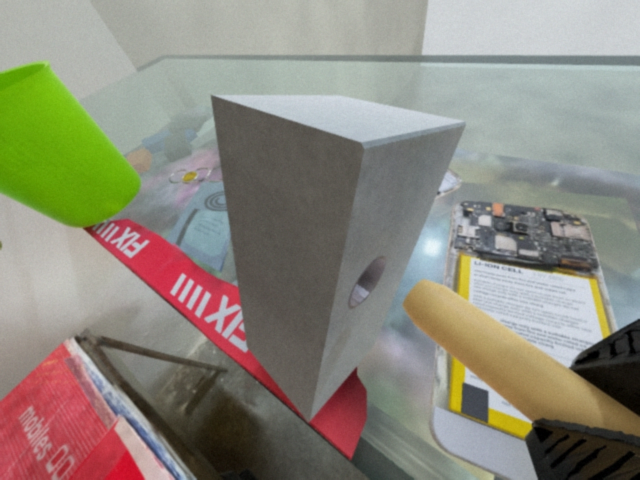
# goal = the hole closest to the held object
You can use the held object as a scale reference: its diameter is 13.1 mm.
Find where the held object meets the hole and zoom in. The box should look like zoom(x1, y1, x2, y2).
zoom(320, 160, 640, 480)
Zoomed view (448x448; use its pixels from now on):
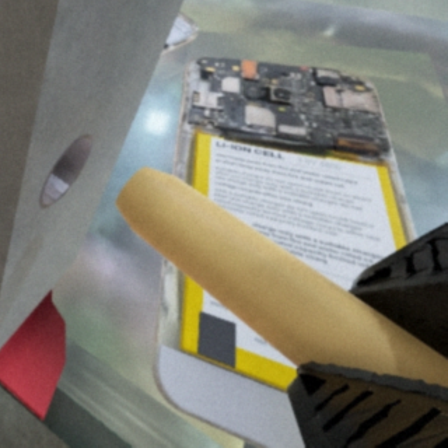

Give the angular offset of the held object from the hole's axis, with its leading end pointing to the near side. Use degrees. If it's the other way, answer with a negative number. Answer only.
-6

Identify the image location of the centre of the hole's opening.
(67, 171)

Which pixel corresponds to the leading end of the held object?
(131, 186)

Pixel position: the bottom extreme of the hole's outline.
(45, 204)

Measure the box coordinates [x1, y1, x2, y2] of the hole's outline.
[42, 138, 89, 203]

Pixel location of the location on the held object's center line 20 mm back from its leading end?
(236, 264)

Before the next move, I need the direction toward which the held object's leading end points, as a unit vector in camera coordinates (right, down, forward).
[-0.62, -0.50, 0.60]

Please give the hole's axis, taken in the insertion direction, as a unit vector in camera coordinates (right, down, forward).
[-0.72, -0.46, 0.52]

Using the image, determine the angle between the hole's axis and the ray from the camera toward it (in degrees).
74 degrees

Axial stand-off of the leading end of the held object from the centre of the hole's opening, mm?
12.2 mm

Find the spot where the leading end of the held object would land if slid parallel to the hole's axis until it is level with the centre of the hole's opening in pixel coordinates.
(80, 154)

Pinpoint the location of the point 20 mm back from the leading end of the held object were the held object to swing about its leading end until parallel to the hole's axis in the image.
(240, 255)

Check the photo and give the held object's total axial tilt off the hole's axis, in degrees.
8 degrees
